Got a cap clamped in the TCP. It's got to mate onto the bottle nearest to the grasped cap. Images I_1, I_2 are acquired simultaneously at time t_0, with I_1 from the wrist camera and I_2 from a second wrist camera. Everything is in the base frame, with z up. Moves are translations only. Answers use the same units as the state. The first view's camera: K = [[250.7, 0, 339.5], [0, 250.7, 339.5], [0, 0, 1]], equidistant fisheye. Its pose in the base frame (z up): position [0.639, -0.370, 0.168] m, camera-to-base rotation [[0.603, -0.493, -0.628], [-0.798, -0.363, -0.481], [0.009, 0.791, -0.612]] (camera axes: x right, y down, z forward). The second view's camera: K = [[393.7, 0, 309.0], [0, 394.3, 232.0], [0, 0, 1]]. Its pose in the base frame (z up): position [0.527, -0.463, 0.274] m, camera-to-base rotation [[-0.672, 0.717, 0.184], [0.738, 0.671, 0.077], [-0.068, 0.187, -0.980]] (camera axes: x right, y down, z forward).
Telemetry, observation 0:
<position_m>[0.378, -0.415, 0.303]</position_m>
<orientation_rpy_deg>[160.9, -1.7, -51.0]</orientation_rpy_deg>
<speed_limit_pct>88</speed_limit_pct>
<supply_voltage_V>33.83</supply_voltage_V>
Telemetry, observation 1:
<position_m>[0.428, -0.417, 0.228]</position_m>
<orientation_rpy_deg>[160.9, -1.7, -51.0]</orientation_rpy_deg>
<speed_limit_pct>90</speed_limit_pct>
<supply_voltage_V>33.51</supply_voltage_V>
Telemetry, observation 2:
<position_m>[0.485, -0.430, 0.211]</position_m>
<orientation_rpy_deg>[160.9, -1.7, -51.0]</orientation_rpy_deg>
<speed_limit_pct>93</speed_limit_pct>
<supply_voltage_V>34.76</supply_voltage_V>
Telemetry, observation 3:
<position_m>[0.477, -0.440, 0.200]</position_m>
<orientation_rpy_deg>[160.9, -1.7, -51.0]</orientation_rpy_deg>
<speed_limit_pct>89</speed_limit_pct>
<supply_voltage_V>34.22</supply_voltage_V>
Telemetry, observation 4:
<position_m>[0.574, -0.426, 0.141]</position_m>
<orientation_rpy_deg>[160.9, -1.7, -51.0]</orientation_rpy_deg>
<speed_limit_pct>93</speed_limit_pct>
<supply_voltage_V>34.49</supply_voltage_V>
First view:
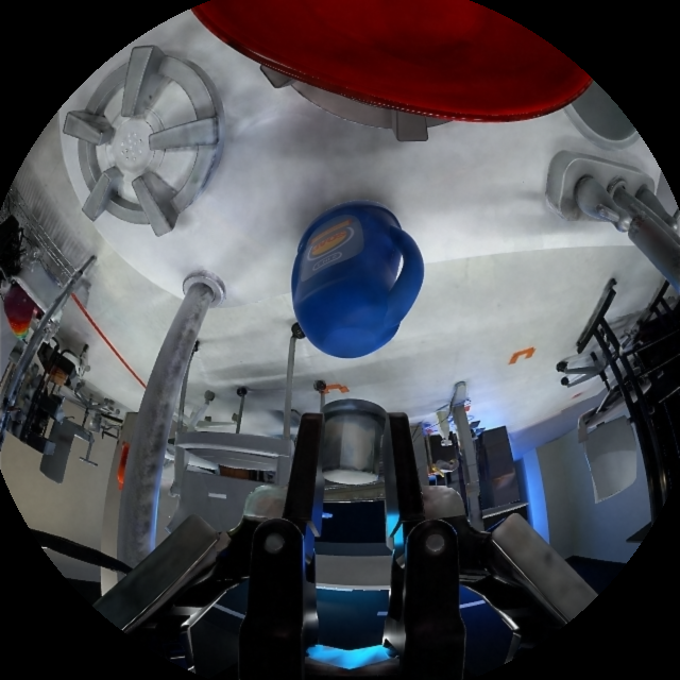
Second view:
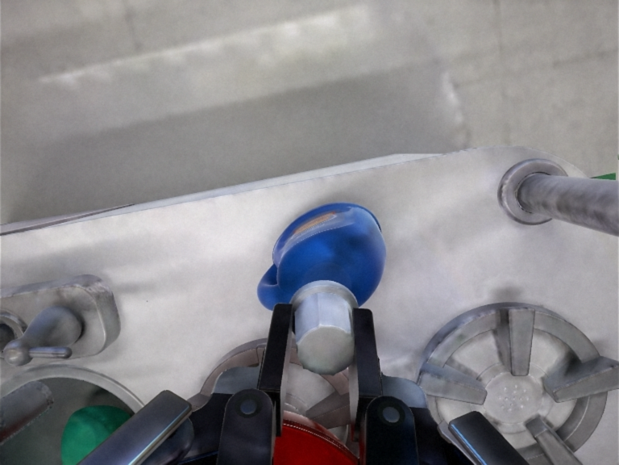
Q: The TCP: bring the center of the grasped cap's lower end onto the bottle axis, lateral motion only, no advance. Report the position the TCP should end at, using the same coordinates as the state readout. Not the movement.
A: [0.575, -0.425, 0.141]
